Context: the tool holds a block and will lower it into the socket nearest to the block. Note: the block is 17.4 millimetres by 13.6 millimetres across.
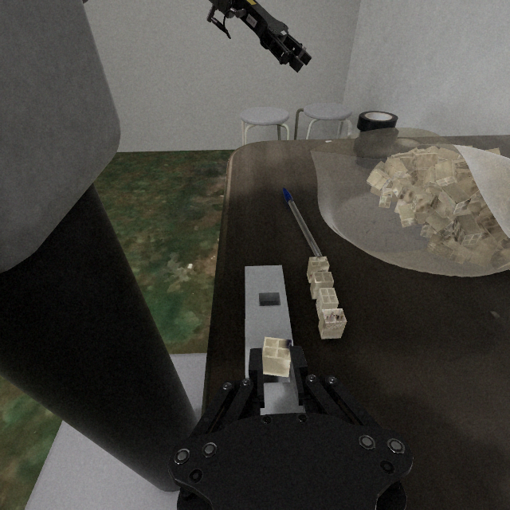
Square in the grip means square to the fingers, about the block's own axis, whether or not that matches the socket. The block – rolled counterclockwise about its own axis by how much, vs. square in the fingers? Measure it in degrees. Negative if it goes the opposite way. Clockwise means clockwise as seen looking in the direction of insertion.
-9
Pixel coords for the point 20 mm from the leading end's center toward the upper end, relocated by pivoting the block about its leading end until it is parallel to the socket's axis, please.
x=277, y=350
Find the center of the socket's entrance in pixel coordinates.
x=275, y=372
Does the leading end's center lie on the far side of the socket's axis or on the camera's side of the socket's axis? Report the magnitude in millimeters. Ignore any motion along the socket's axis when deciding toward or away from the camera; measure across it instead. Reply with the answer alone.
Far side, 2 mm
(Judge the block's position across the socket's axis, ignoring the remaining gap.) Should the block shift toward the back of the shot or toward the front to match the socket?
Toward the front
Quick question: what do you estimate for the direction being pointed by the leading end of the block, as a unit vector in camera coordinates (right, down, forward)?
[0.03, 0.73, 0.69]
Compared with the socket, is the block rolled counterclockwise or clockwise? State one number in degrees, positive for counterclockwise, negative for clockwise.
-10
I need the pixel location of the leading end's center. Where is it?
x=276, y=365
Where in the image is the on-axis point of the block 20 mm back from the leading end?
x=277, y=351
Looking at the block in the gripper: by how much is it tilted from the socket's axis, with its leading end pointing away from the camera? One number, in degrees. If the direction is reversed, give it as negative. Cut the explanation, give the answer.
1
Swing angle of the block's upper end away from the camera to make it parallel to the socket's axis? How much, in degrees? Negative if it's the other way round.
1
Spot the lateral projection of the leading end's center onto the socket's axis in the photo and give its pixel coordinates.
x=276, y=367
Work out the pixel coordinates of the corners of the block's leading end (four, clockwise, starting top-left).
x=264, y=354, x=289, y=357, x=288, y=377, x=262, y=373
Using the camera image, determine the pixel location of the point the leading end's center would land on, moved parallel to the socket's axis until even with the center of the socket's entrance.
x=275, y=370
